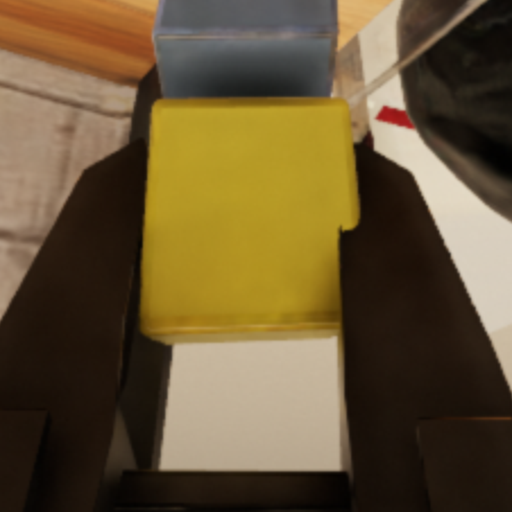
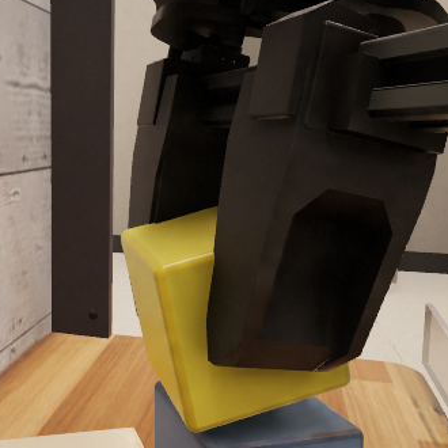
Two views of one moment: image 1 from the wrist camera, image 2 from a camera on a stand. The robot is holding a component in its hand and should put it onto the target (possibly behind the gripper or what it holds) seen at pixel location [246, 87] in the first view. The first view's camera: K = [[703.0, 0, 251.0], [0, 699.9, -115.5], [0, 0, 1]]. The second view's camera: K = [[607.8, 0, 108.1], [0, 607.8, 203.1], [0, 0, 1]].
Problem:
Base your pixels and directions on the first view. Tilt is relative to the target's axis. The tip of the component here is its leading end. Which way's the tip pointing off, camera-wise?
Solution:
Toward the camera.
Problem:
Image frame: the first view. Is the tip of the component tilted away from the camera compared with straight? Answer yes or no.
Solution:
no
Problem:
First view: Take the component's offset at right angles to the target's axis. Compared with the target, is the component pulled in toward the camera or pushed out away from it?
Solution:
Pushed out
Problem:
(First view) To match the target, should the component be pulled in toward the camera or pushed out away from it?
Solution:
Pulled in
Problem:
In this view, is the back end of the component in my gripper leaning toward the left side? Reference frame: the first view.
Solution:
No
